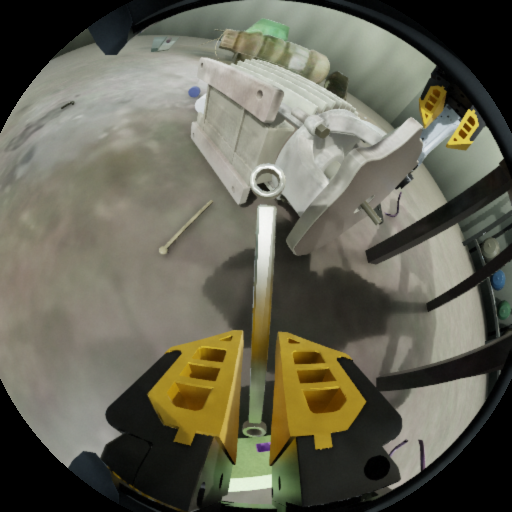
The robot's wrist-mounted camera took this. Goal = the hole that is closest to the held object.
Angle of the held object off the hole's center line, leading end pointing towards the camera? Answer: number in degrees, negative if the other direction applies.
0
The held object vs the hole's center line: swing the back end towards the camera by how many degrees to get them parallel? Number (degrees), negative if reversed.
0
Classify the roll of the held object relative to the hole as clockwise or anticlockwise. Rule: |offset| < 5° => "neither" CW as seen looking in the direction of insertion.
Clockwise
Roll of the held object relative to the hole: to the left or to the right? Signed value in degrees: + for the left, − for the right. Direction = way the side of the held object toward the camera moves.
+12
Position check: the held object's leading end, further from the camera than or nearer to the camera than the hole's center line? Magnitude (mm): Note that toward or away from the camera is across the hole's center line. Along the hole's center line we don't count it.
Further, 4.3 mm
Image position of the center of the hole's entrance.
(268, 446)
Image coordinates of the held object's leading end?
(254, 434)
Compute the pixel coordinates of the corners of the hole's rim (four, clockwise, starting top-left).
(256, 444), (278, 440), (281, 448), (258, 452)
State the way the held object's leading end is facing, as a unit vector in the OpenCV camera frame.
[-0.04, 0.99, 0.13]
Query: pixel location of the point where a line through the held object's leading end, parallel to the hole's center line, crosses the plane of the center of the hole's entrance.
(253, 440)
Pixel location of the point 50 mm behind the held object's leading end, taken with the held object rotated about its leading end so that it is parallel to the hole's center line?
(257, 392)
